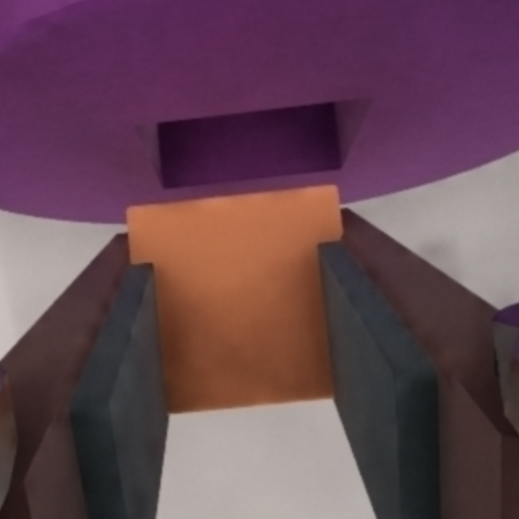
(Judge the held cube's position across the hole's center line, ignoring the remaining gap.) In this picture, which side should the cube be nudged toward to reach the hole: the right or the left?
It should be nudged toward the right.

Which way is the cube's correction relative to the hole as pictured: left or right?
Right

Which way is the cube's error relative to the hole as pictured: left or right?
Left

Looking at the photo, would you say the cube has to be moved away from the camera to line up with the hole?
No
